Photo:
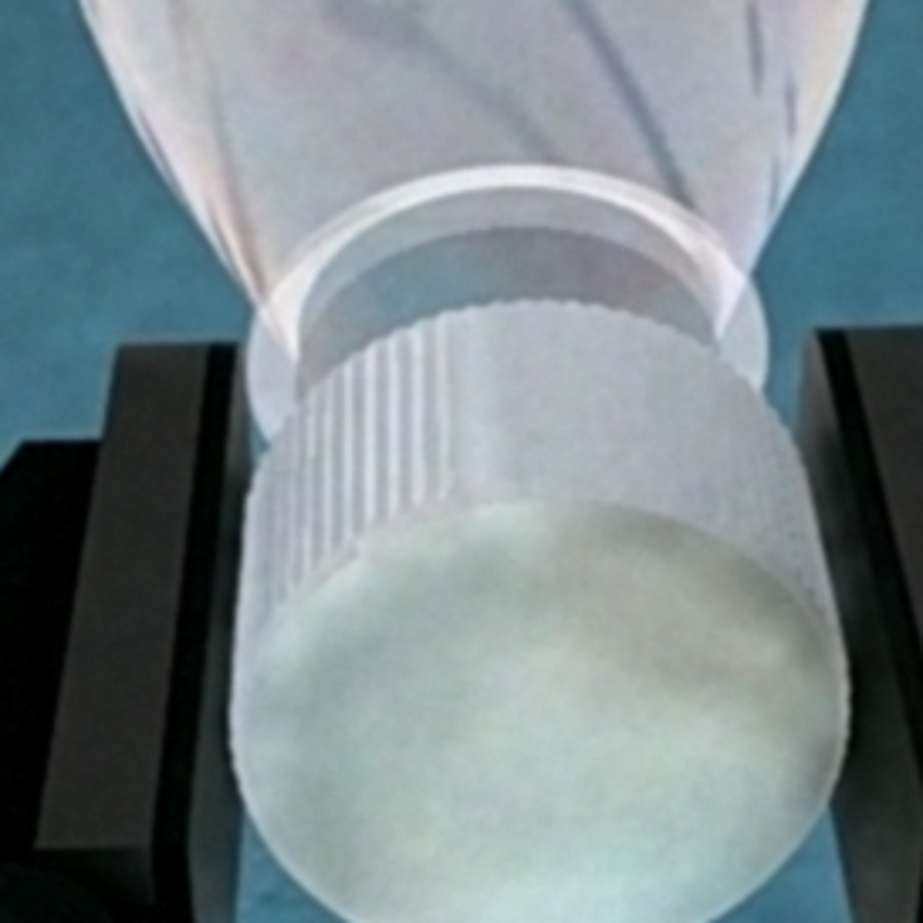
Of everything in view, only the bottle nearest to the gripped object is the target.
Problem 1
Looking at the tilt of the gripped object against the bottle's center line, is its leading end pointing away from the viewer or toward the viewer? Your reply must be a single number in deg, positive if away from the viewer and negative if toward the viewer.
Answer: 14.3
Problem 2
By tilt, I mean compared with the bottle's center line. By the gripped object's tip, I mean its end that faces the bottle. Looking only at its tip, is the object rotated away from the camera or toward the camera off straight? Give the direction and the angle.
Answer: Away from the camera, 14.3°
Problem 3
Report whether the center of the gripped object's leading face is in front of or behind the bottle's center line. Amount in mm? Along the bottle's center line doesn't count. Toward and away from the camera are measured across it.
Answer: 0 mm
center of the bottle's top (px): [509, 378]
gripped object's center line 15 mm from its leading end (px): [542, 714]
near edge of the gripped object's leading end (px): [512, 296]
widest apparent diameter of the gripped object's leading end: 570 px
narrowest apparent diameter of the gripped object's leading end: 461 px
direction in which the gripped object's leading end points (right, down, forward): [-0.07, -0.43, 0.90]
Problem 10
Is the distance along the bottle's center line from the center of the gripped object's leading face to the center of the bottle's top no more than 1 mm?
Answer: no
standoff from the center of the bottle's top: 13 mm
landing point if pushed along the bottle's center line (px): [517, 376]
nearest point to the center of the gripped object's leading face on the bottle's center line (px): [520, 541]
